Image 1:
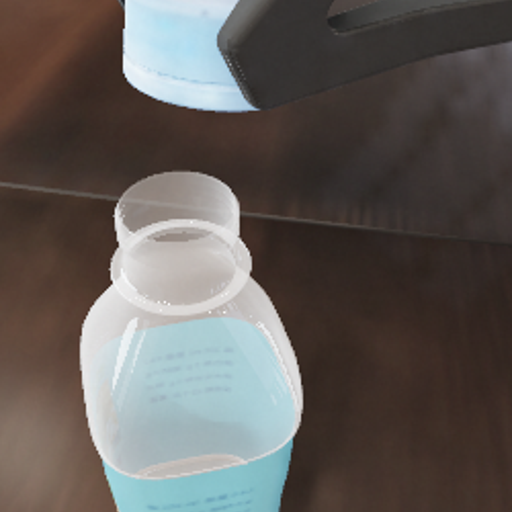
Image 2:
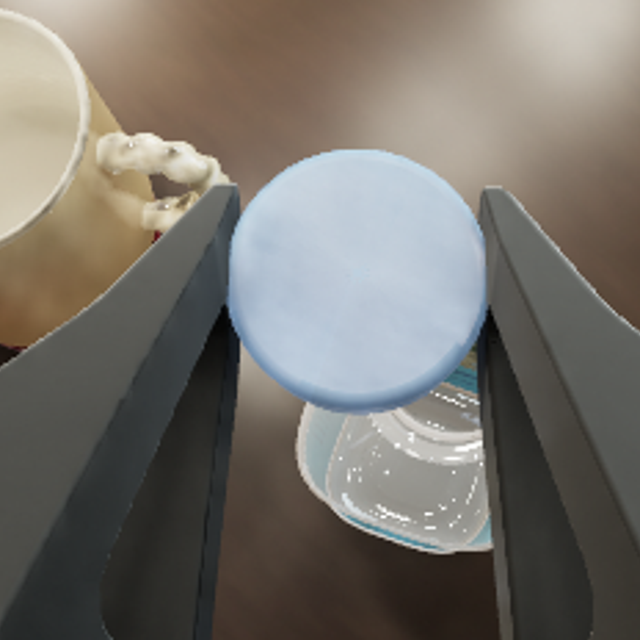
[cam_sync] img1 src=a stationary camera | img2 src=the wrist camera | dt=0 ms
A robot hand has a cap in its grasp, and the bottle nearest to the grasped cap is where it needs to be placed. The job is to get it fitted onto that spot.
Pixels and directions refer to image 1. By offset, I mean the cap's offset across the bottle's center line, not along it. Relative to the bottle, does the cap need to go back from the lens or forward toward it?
Back from the lens, 13.1 mm.
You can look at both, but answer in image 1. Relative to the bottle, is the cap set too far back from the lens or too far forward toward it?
Too far forward toward the lens, 13.1 mm.
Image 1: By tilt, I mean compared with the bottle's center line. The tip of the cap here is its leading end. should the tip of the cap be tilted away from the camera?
yes
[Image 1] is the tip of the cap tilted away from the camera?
no
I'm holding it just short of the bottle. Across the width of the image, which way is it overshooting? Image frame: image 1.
To the right.
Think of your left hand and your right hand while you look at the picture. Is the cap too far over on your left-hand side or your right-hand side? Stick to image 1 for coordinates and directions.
It's too far over on the right-hand side.
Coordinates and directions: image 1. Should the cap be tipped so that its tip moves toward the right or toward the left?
Its tip should move toward the right.
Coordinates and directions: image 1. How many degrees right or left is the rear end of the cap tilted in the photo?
7° right.
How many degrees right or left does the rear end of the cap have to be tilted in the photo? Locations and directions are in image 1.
7° left.
